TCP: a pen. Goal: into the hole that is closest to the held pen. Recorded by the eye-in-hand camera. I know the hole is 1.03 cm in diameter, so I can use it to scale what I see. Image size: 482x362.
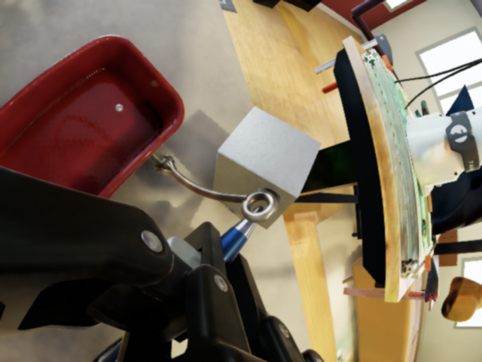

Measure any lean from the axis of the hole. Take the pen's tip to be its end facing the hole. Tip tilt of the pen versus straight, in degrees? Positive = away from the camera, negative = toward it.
-3°
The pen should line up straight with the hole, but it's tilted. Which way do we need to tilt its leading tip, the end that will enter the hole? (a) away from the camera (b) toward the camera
a
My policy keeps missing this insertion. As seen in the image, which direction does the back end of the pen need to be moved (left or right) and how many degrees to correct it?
Right, 10 degrees
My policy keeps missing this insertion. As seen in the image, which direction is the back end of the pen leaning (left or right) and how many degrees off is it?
Left, 10 degrees
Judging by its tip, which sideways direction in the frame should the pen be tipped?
Left
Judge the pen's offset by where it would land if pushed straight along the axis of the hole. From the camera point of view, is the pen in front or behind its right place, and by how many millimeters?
Behind, 7.9 mm
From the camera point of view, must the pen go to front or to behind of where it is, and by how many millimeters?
To front, 7.9 mm
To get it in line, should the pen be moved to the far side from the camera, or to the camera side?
To the camera side, 7.9 mm.
